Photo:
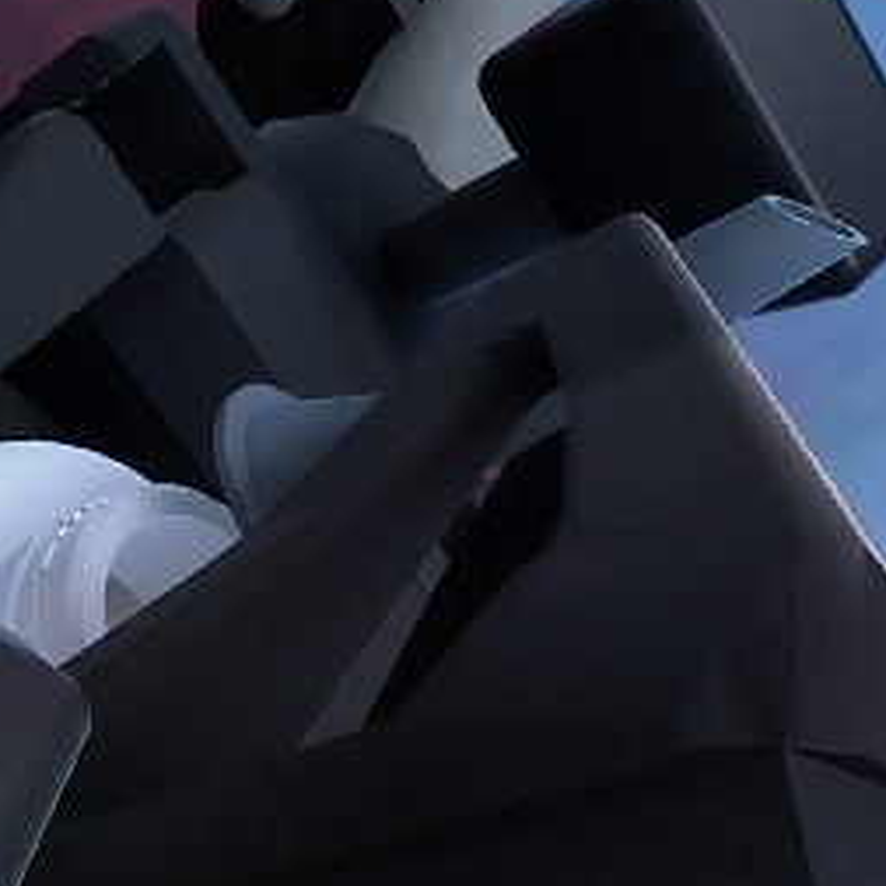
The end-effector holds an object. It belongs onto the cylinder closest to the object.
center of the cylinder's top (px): (198, 624)
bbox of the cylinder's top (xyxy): [72, 481, 308, 776]
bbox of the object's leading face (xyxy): [214, 390, 386, 633]
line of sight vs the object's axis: 63°
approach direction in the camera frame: [-0.74, 0.33, 0.58]
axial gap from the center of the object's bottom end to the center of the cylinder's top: 0.85 cm
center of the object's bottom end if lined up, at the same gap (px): (268, 596)
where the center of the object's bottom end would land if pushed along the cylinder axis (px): (236, 540)

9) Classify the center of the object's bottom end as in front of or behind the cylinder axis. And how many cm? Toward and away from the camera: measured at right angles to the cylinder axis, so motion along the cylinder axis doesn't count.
behind, 0.79 cm

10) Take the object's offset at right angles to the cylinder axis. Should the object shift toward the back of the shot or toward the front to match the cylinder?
Toward the front

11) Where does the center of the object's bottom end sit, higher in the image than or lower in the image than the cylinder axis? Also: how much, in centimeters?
higher, 0.53 cm

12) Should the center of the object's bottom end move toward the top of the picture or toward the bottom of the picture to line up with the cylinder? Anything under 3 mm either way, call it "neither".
down

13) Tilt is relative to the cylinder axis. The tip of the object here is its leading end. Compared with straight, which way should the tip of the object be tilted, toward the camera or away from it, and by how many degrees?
Away from the camera, 14°
